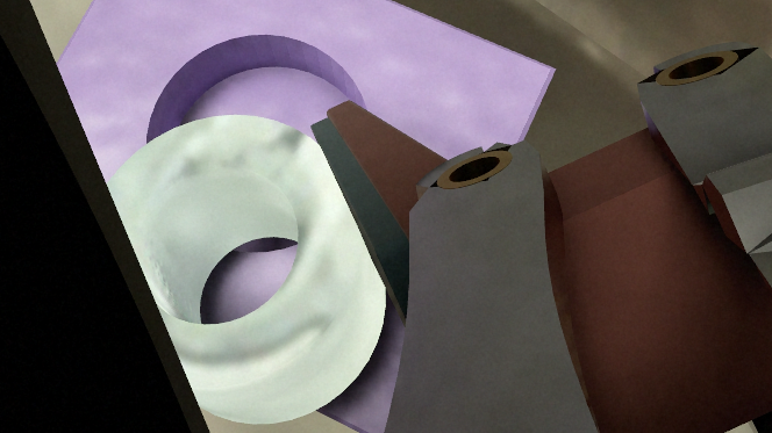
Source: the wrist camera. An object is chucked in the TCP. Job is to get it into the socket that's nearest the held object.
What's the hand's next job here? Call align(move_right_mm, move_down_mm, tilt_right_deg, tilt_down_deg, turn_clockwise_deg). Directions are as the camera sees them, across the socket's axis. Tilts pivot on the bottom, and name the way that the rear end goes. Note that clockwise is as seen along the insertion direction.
align(-3.7, -30.1, 6, 10, 0)

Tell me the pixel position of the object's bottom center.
[266, 301]

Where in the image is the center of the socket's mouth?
[258, 140]

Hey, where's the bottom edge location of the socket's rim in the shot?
[255, 252]

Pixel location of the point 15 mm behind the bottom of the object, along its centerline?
[241, 272]

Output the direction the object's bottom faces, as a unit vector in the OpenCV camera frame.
[0.17, 0.41, 0.90]

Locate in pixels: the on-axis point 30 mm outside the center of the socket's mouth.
[227, 82]

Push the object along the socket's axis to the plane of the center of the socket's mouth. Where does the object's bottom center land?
[275, 309]
